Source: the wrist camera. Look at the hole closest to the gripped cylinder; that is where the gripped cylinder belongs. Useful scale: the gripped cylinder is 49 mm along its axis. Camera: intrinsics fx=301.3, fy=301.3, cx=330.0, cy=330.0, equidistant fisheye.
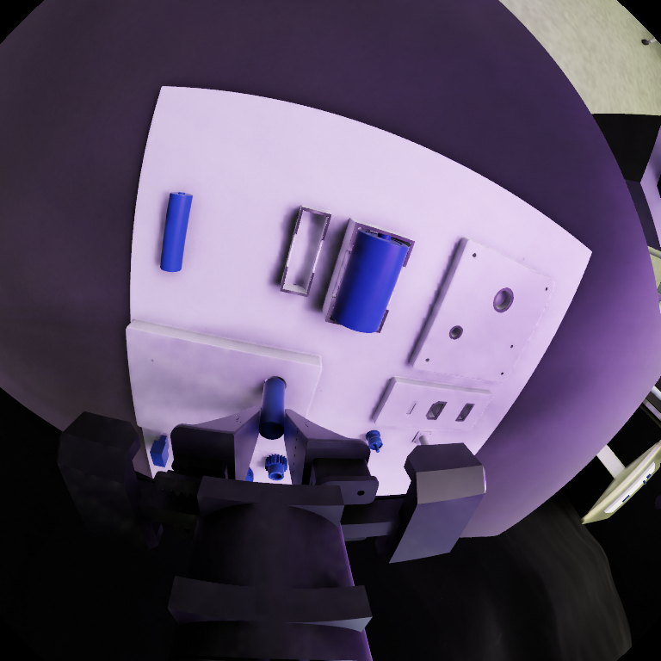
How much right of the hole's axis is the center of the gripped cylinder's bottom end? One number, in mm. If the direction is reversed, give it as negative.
-0.4
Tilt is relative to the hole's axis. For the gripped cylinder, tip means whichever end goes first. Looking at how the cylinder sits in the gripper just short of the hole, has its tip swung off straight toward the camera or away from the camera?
Its tip has swung 4° away from the camera.
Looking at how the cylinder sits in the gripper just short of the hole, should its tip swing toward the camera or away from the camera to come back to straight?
Its tip should swing 4° toward the camera.
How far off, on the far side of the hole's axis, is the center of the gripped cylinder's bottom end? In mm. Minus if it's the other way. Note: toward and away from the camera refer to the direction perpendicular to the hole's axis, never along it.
-0.6
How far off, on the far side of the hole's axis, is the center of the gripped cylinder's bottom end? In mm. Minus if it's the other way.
-0.6
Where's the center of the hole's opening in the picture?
[275, 385]
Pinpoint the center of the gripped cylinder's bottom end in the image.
[274, 386]
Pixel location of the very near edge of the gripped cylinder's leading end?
[275, 377]
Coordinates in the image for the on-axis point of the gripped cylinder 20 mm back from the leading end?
[273, 402]
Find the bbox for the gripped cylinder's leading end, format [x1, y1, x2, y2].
[264, 377, 285, 394]
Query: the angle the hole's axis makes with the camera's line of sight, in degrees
39
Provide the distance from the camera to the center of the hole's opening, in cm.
22.8 cm
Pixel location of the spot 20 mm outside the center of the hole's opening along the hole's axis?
[274, 403]
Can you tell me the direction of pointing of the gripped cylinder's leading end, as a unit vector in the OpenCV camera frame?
[-0.12, -0.41, 0.90]
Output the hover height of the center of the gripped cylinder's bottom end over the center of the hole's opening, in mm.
1.7
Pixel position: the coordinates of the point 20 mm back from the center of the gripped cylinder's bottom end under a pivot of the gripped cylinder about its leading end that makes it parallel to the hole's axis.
[273, 404]
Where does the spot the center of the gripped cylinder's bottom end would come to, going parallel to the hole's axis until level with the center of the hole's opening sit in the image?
[274, 384]
